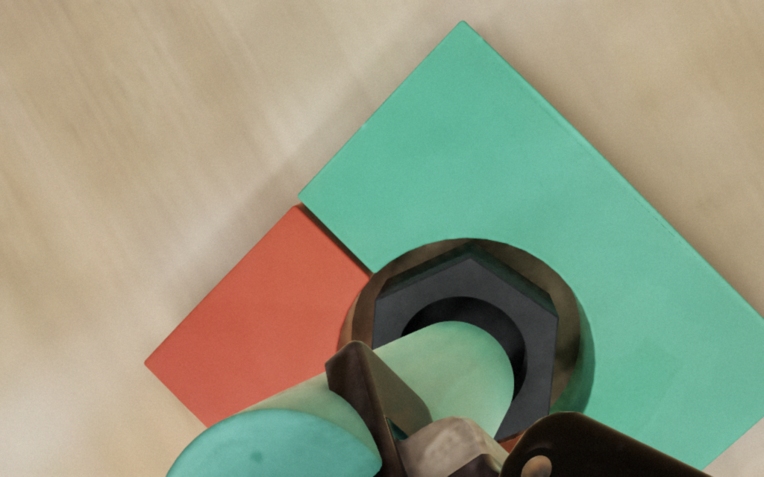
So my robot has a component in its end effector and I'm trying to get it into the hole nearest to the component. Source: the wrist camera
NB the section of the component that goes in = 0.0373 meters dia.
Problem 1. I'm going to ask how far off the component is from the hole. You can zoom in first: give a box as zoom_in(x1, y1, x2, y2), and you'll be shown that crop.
zoom_in(330, 187, 620, 477)
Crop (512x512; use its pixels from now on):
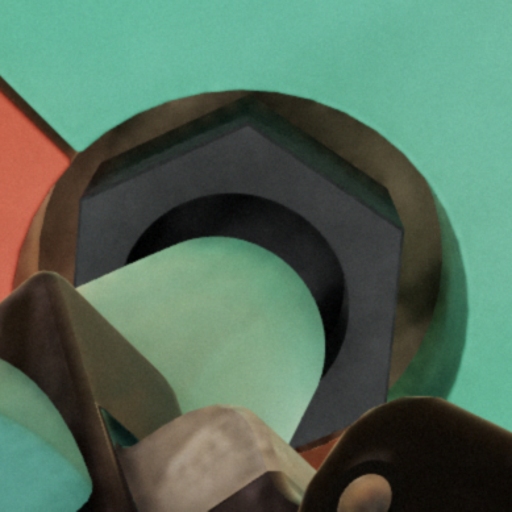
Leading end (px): [219, 341]
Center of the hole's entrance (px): [232, 305]
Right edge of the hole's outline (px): [348, 316]
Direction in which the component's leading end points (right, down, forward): [0.24, 0.02, 0.97]
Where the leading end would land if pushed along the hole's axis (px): [220, 330]
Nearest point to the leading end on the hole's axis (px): [231, 315]
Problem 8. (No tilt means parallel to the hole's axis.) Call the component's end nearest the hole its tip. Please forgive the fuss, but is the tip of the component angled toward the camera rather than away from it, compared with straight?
No
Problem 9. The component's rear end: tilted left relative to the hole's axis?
Yes
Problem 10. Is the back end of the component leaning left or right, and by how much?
Left, 8°
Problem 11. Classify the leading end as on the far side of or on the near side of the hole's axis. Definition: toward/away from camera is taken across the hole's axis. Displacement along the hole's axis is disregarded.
Far side
